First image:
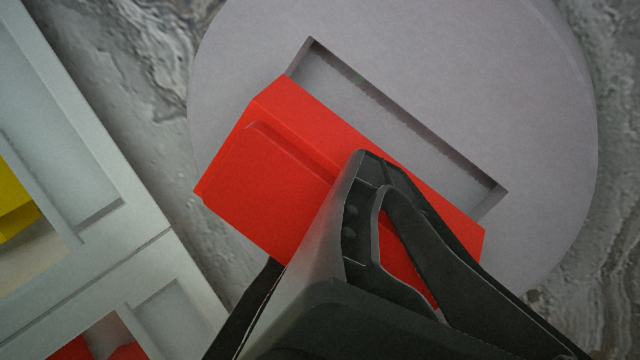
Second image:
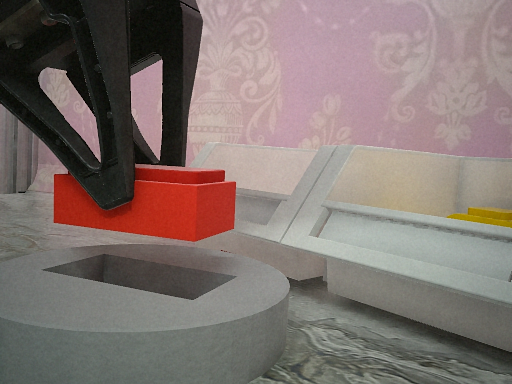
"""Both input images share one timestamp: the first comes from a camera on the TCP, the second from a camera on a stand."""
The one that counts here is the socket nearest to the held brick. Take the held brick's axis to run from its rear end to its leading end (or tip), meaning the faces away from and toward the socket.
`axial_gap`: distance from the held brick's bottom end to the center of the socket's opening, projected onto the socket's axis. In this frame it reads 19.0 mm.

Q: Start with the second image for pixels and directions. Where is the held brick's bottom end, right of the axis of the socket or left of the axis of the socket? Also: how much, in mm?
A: 0.7 mm right

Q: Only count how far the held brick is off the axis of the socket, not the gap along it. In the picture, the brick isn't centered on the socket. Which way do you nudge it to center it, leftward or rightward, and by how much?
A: Leftward, 0.7 mm

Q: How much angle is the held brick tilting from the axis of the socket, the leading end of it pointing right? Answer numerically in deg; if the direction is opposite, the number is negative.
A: 0.9

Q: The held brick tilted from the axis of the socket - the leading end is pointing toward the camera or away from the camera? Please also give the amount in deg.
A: 0.5° away

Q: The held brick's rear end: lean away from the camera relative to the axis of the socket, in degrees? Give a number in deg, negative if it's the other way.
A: -0.5

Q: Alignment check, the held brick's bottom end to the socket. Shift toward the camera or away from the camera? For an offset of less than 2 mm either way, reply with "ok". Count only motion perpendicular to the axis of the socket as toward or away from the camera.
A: ok

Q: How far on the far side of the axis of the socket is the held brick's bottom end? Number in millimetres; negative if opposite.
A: 1.3

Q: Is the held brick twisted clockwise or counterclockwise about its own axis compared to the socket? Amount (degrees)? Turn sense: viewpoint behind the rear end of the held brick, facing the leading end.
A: 0.1° counterclockwise
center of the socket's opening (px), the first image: (371, 158)
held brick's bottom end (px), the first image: (349, 193)
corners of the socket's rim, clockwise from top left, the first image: (309, 34), (509, 191), (427, 269), (247, 129)
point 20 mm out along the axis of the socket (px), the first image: (351, 191)
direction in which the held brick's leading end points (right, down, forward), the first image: [0.31, -0.44, 0.84]
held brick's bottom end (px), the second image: (145, 225)
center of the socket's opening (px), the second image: (141, 273)
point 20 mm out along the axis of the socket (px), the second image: (143, 223)
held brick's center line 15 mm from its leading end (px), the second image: (145, 188)
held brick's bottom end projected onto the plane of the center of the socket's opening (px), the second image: (143, 272)
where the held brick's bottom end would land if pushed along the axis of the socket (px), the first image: (369, 162)

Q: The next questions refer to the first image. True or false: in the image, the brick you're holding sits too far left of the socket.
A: True

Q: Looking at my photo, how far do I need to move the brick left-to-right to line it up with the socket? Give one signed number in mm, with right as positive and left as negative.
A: +0.7 mm

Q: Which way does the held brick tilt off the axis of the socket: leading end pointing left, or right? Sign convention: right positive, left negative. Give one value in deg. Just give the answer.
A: -0.9
